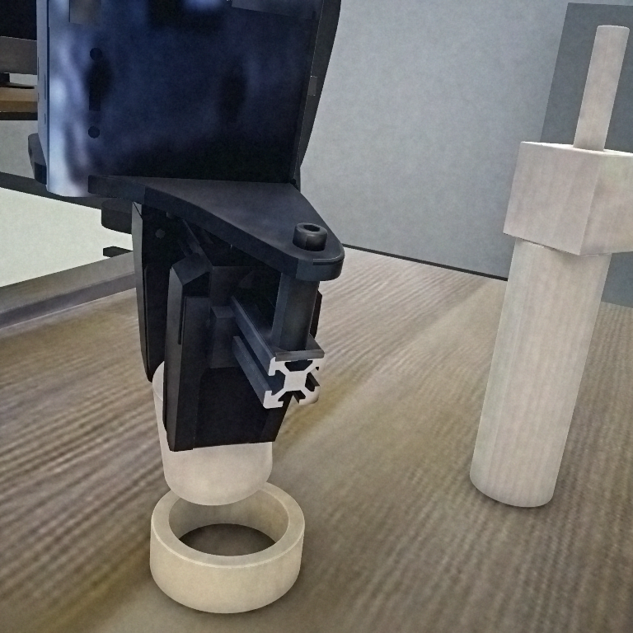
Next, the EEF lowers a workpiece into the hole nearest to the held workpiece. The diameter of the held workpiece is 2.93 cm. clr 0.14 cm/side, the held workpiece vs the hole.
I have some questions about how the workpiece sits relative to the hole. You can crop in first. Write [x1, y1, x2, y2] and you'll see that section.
[110, 350, 390, 630]
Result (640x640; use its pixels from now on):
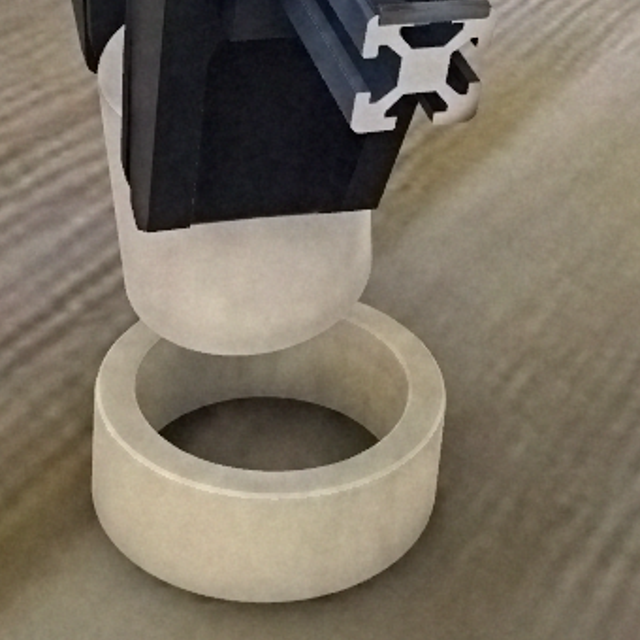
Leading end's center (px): [249, 264]
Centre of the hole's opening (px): [273, 378]
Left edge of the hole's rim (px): [134, 373]
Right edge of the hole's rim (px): [409, 383]
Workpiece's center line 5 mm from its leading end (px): [246, 232]
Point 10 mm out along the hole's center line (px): [278, 306]
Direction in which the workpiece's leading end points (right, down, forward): [-0.01, 0.85, 0.52]
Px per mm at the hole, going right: 8.4
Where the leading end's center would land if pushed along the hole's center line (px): [243, 358]
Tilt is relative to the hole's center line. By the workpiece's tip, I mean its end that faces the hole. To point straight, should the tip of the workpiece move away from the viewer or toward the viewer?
toward
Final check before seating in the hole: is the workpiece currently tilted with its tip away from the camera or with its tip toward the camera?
It is tilted with its tip 12° away from the camera.
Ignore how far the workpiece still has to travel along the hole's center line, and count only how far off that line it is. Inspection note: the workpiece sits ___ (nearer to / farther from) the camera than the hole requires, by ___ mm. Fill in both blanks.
Farther from, 3.8 mm
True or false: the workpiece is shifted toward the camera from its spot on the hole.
False
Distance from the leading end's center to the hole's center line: 5.4 mm
